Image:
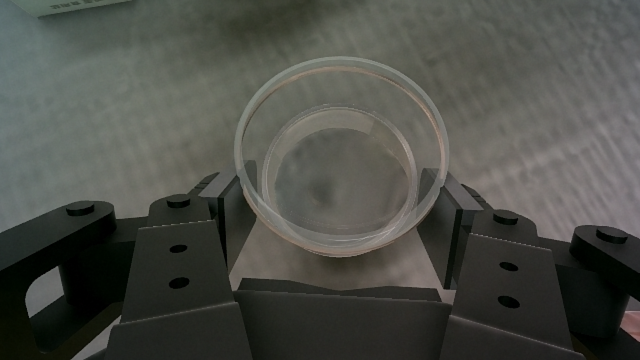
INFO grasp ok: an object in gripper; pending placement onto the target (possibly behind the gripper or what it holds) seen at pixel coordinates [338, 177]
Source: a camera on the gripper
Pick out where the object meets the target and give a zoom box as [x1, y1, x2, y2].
[240, 0, 600, 360]
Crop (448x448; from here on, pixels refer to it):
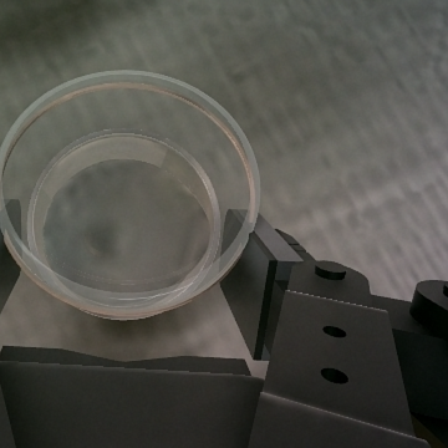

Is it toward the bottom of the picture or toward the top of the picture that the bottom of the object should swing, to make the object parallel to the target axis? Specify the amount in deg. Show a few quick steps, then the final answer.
Bottom at [124, 188]
10 mm back along its center line: [126, 167]
If it were straight, that would be at [125, 178]
The difference has a component of 11.5 px toward the top of the picture
At about 4.34 px/mm, that's 11.5 / 4.34 = 2.6 mm
Its tail end leans asin(2.6 / 10) = 15° that way, so its bottom points toward the bottom of the picture
Final answer: Up, 15 deg

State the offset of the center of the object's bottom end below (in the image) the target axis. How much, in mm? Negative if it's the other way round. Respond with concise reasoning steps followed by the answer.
Bottom at [124, 188], target at [123, 220]
Gap along the axis ≈ 28.2 mm
Pushed straight on, it lands at [122, 208]
Its miss has a component of 12.5 px toward the top of the picture
Scale that way ≈ 3.25 px/mm
Offset = 12.5 / 3.25 = 3.8 mm
Final answer: -3.8
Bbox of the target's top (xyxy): [25, 127, 221, 320]
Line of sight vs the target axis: 9 deg
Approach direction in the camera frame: [0.03, 0.14, 0.99]
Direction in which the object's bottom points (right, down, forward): [0.02, 0.40, 0.92]
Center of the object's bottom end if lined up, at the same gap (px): [125, 203]
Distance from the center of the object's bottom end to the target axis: 3.8 mm
